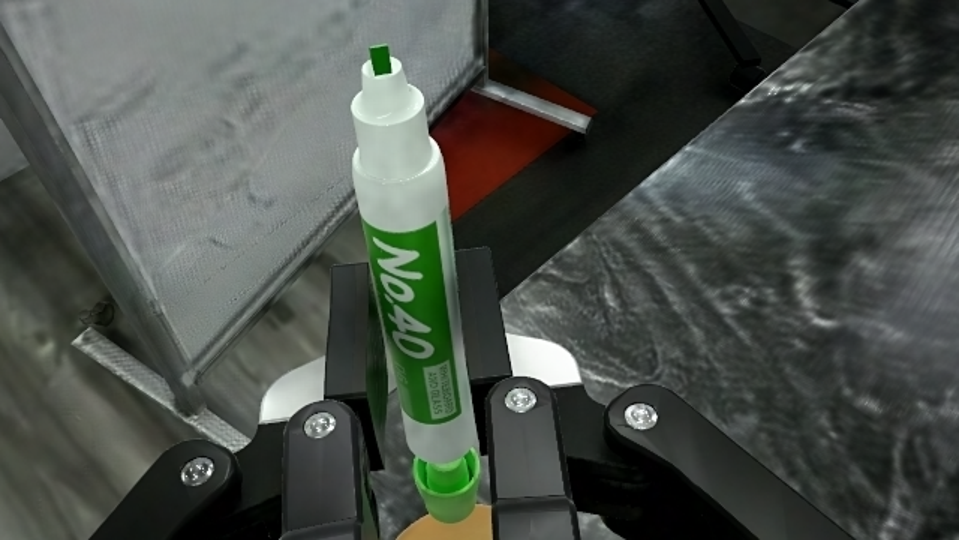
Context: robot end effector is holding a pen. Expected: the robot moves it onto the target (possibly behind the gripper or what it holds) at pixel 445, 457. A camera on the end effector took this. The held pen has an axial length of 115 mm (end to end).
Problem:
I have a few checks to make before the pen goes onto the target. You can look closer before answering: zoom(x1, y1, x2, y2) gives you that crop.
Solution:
zoom(360, 320, 540, 500)
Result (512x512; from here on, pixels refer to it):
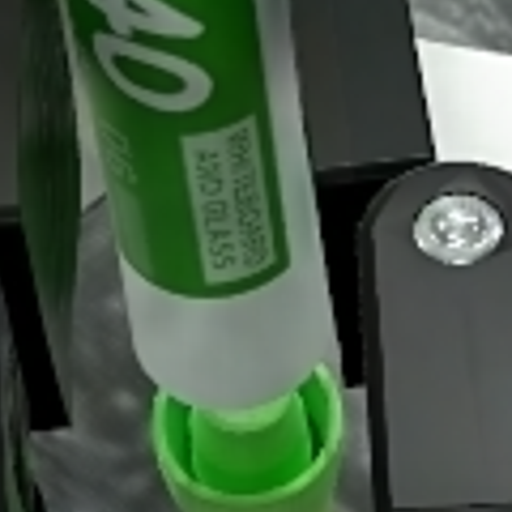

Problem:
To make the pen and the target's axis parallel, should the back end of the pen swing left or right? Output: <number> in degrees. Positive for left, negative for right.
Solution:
-1

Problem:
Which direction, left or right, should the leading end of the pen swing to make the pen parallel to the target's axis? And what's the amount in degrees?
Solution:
Left, 1°

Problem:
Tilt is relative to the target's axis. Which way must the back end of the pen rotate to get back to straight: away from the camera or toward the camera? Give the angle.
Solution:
Toward the camera, 4°

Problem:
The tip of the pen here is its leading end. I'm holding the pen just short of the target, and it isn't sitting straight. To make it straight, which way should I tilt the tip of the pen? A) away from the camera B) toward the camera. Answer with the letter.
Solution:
A

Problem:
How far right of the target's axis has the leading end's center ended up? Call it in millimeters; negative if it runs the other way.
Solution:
-0.1

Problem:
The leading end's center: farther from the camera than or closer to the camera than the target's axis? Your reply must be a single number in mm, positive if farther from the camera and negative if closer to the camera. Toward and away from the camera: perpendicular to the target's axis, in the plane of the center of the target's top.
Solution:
-0.6
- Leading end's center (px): (233, 324)
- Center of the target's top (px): (243, 391)
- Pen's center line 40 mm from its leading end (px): (189, 53)
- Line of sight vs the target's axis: 26°
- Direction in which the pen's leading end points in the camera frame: [0.05, 0.68, 0.73]
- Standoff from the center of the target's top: 15.1 mm
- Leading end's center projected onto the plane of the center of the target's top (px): (243, 397)
